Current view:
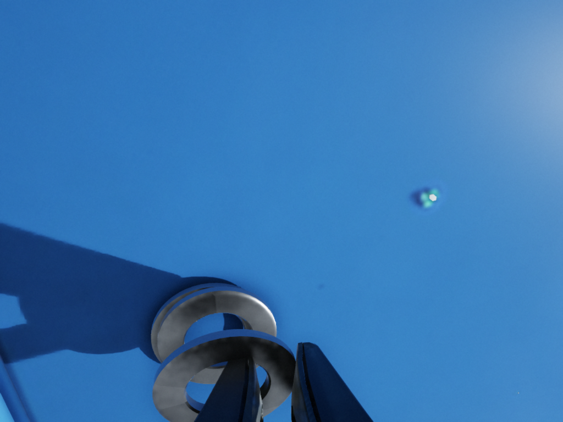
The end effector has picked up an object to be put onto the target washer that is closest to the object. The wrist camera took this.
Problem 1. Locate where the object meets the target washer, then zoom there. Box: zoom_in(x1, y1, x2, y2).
zoom_in(70, 122, 370, 422)
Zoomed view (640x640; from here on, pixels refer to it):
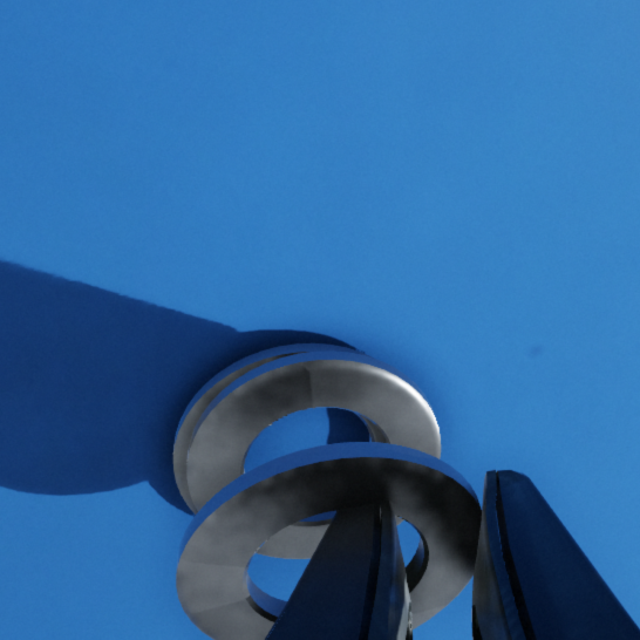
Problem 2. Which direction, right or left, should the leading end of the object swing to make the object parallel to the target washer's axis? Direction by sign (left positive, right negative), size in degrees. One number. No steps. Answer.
0
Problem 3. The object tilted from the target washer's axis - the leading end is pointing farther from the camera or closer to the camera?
Closer
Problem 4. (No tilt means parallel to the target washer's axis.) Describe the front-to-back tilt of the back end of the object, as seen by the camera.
Leaning away from the camera
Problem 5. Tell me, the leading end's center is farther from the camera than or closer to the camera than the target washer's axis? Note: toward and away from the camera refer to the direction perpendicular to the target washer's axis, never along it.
Closer
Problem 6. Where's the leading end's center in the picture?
(334, 547)
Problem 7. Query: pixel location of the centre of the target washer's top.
(318, 468)
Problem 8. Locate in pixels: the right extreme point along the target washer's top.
(443, 445)
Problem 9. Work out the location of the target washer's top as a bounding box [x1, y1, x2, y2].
[187, 363, 441, 563]
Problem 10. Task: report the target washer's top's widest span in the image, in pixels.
257
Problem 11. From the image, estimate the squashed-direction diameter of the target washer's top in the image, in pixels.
194
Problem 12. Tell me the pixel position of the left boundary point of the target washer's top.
(186, 492)
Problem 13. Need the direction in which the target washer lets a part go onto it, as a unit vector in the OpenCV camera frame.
[-0.21, -0.43, 0.88]
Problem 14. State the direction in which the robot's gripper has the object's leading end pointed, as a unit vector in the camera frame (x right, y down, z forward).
[-0.22, -0.54, 0.81]
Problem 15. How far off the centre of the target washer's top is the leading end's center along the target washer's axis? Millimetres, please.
18.2 mm
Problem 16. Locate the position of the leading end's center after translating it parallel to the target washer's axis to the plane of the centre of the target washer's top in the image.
(317, 428)
